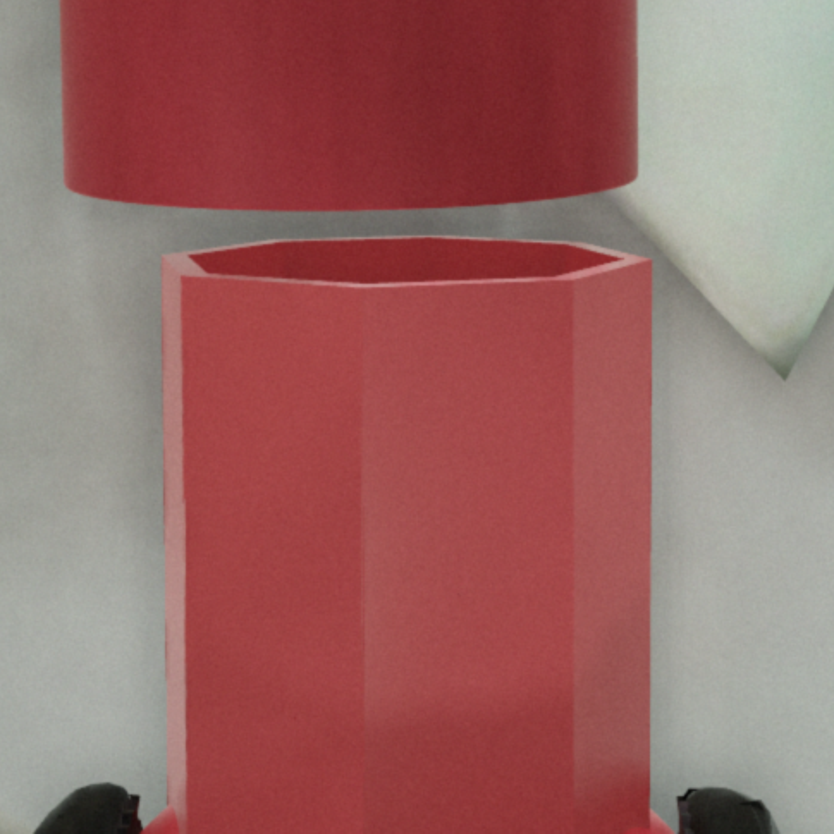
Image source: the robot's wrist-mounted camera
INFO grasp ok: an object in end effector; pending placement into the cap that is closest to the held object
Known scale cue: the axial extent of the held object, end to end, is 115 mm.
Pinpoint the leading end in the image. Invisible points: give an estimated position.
[402, 256]
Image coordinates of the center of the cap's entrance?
[355, 175]
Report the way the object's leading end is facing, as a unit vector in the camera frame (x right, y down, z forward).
[0.00, -1.00, -0.05]
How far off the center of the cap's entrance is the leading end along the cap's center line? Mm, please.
4 mm
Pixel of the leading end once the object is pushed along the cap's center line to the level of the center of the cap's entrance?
[401, 182]
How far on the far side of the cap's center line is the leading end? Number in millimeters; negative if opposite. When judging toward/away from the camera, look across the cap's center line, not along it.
-4
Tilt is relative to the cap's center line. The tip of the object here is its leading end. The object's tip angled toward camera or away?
away
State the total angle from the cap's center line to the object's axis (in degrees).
3.1°
